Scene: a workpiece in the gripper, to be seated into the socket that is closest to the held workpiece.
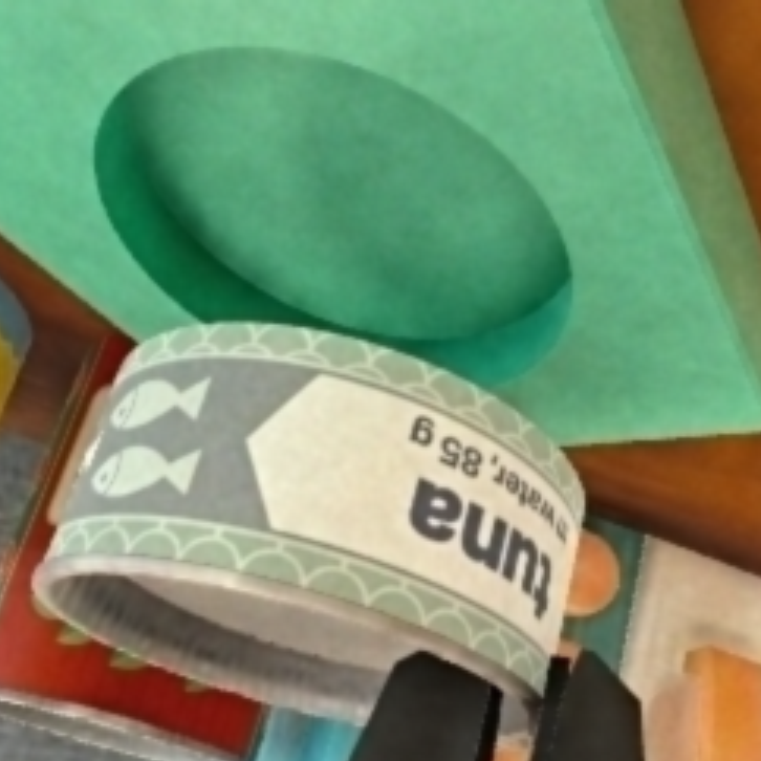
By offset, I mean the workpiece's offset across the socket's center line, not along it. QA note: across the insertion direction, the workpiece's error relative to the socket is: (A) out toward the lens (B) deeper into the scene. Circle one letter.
B
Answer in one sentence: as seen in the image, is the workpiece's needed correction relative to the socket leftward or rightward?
Its needed correction is leftward.
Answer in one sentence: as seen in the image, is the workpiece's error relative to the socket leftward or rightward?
Its error is rightward.
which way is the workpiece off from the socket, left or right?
right
